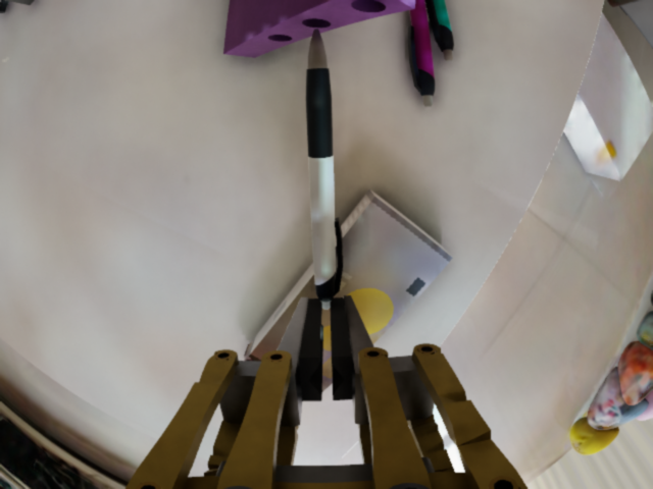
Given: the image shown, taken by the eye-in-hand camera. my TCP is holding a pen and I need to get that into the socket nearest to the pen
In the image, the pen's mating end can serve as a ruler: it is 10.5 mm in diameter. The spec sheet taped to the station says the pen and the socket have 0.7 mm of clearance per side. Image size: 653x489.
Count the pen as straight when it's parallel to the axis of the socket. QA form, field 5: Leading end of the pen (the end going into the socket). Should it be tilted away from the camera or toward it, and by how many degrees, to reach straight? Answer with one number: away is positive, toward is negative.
7.8°
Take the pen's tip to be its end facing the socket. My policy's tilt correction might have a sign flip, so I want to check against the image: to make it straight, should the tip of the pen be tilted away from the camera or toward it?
The tip should be tilted away from the camera.
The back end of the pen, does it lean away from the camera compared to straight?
Yes
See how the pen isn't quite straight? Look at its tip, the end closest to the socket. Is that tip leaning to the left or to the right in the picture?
Left
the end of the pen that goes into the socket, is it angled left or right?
left
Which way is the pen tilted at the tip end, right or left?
Left
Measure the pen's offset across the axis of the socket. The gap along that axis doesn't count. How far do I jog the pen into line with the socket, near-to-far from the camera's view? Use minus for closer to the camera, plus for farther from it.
+3 mm
